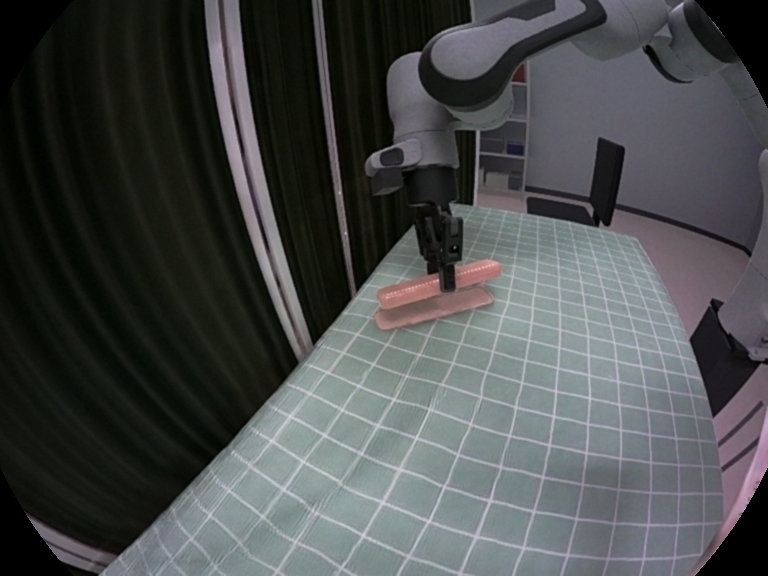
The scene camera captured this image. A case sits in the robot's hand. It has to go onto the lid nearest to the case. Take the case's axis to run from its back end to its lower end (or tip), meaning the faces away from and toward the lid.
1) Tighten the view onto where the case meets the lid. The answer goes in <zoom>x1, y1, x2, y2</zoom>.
<zoom>310, 200, 550, 440</zoom>
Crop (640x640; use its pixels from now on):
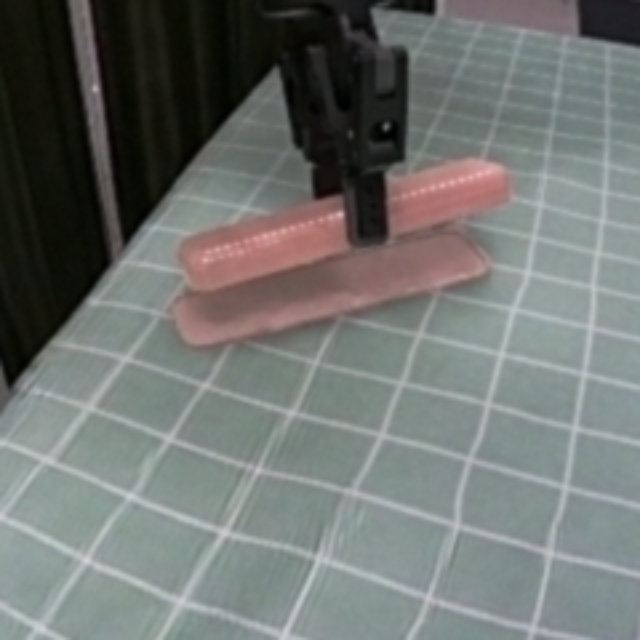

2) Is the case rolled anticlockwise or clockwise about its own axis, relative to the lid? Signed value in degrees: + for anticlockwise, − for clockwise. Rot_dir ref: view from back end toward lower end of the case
-1

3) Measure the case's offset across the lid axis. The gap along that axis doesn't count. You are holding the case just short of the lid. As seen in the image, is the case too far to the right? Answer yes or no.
Yes

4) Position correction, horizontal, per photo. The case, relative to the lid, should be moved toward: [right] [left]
Left

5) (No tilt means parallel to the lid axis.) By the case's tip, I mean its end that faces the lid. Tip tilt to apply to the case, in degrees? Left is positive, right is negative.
+13°

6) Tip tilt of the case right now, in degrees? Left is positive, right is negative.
-13°

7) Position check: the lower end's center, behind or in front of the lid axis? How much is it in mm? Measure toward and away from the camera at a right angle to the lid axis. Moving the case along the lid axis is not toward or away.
Can't tell exactly from this view: probably between 10.0 mm in front and 1.0 mm behind. A closer look or another angle would help.

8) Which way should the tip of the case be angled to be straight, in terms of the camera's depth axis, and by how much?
Away from the camera, 19°

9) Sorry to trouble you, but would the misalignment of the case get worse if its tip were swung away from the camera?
No
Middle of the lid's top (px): (337, 280)
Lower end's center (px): (354, 236)
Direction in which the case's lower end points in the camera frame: [0.23, 0.94, 0.24]
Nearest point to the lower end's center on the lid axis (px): (339, 232)
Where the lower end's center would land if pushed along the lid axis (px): (351, 284)
